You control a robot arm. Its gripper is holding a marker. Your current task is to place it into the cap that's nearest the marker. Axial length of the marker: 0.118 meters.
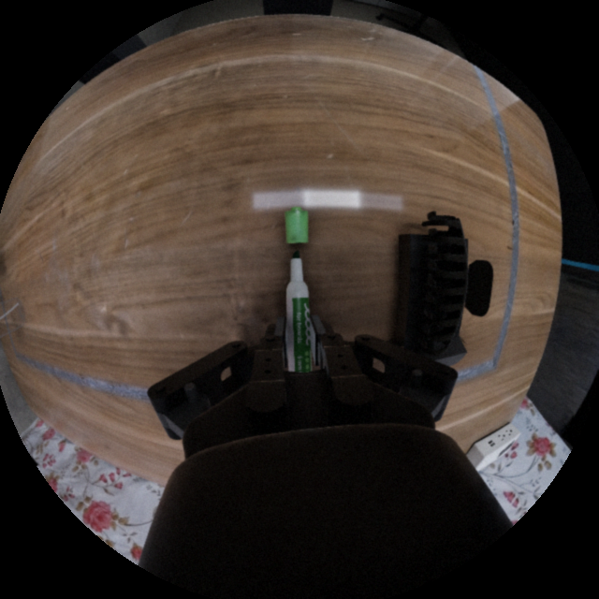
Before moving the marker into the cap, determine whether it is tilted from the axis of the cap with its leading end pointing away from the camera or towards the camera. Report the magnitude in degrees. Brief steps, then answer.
If it were straight, the marker would be seen about 91° from end-on
It's seen about 77° from end-on
Its rear end leans 91 - 77 = 14° towards the camera, so its leading end points away from the camera
Answer: Away, 14°
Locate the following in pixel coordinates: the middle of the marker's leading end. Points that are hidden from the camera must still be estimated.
(296, 250)
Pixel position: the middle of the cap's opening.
(297, 242)
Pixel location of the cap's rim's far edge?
(297, 243)
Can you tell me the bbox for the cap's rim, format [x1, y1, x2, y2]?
[290, 242, 303, 243]
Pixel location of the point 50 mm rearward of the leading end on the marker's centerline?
(299, 318)
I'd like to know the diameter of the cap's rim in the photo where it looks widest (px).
13 px
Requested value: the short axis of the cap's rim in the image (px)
0 px
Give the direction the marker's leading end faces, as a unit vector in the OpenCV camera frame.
[-0.04, -1.00, 0.00]
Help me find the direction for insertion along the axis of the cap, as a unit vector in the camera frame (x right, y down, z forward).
[-0.03, -0.97, -0.24]
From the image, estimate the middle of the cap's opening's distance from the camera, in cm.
15.8 cm
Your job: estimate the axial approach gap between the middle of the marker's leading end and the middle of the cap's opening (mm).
5.6 mm
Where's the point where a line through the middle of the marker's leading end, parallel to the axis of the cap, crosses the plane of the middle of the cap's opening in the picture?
(296, 243)
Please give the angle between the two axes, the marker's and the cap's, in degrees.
14°
